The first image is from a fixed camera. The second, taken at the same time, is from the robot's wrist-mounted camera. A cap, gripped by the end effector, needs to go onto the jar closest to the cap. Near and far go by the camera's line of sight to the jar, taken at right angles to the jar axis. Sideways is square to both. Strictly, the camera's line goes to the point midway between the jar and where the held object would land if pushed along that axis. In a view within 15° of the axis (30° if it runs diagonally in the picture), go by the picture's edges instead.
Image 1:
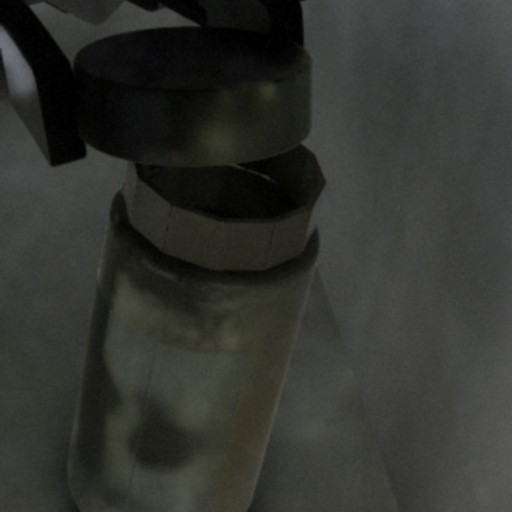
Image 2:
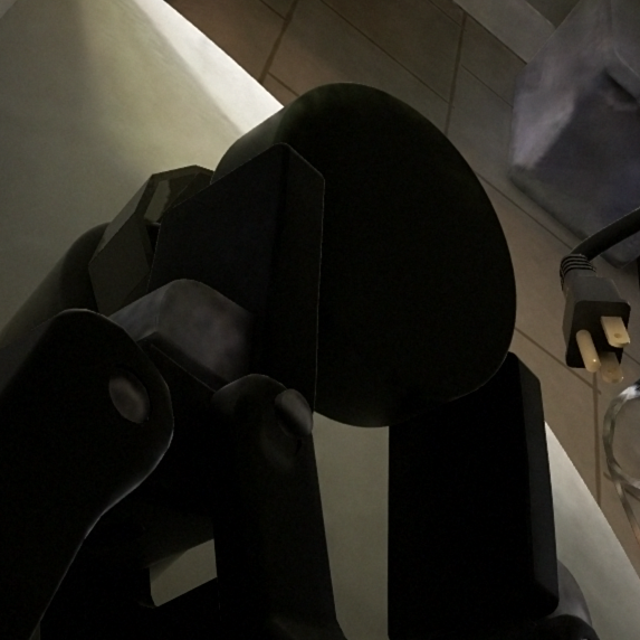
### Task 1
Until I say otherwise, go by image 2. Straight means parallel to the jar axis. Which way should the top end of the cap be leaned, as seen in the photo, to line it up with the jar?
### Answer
Left
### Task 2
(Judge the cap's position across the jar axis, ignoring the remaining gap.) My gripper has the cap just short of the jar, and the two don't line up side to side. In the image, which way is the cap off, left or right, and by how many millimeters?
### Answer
Right, 7.7 mm
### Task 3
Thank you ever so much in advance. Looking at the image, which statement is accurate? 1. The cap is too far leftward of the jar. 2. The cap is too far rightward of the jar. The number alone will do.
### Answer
2
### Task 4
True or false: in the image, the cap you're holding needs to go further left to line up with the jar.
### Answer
True
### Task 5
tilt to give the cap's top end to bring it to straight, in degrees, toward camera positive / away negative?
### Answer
-12°
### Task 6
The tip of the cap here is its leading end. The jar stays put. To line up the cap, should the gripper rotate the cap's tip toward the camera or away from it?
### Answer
Rotate the tip 12° toward the camera.
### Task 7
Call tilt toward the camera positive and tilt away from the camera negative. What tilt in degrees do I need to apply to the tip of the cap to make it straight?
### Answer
+12°
